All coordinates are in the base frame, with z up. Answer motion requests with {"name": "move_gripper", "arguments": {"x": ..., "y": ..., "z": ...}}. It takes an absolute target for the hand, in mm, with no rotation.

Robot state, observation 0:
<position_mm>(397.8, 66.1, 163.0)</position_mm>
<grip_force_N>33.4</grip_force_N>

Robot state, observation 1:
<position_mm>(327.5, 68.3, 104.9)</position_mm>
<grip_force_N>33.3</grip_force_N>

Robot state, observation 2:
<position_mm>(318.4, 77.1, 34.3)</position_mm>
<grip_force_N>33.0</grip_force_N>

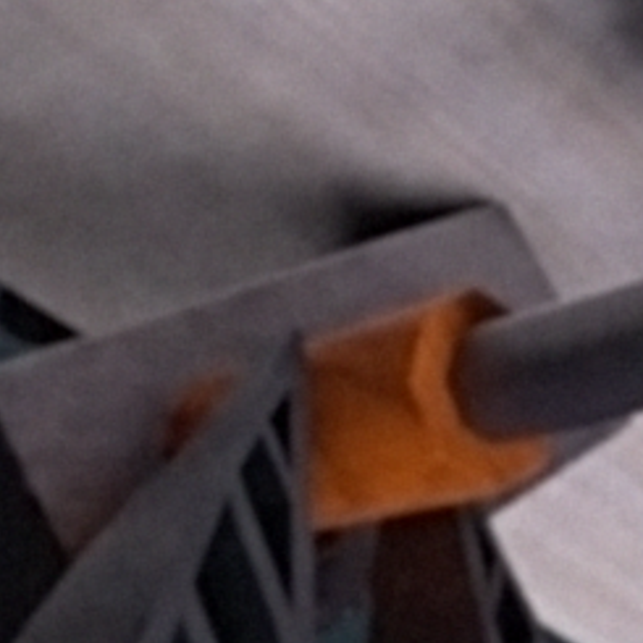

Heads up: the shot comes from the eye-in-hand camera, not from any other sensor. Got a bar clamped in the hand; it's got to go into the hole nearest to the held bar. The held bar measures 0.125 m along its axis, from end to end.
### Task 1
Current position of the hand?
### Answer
(318.4, 77.1, 34.3)
